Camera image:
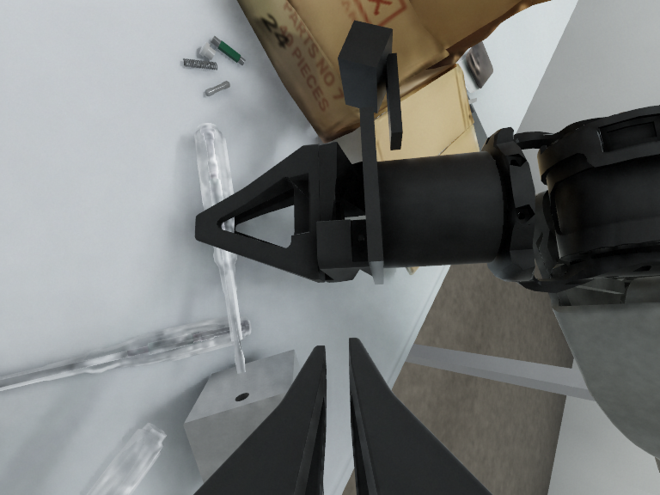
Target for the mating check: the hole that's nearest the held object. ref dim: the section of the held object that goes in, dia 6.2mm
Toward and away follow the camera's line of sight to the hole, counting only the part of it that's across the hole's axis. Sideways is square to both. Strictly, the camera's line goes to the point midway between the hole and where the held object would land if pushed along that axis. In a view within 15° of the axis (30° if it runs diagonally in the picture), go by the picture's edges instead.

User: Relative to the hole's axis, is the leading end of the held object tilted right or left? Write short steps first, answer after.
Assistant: Leading end at (241, 372)
50 mm back along its center line: (228, 279)
If it were straight, that would be at (212, 282)
The difference has a component of 17.2 px right
At about 1.98 px/mm, that's 17.2 / 1.98 = 8.7 mm
Its tail end leans asin(8.7 / 50) = 10° that way, so its leading end points left
Answer: left
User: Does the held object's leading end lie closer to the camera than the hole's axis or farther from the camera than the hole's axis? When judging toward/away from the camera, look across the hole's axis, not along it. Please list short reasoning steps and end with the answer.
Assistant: Leading end at (241, 372), hole at (242, 397)
Gap along the axis ≈ 9.7 mm
Pushed straight in, it lands at (247, 389)
Its miss has a component of 4.6 px farther from the camera
Scale that way ≈ 0.83 px/mm
Offset = 4.6 / 0.83 = 5.5 mm
Answer: farther
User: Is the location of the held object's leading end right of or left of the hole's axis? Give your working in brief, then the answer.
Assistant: Leading end at (241, 372), hole at (242, 397)
Gap along the axis ≈ 9.7 mm
Pushed straight in, it lands at (247, 389)
Its miss has a component of 7.0 px right
Scale that way ≈ 2.07 px/mm
Offset = 7.0 / 2.07 = 3.4 mm
Answer: right
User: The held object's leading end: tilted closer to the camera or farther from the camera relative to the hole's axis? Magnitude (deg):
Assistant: closer, 17°
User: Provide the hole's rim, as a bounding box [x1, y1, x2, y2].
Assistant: [235, 392, 249, 401]
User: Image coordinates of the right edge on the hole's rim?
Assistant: (249, 393)
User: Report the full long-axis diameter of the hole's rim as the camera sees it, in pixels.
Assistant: 15 px
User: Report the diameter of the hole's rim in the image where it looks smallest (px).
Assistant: 6 px
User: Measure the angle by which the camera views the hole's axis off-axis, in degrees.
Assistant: 65°
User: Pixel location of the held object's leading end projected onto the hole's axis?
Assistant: (236, 379)
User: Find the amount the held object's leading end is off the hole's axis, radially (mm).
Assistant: 6.5 mm
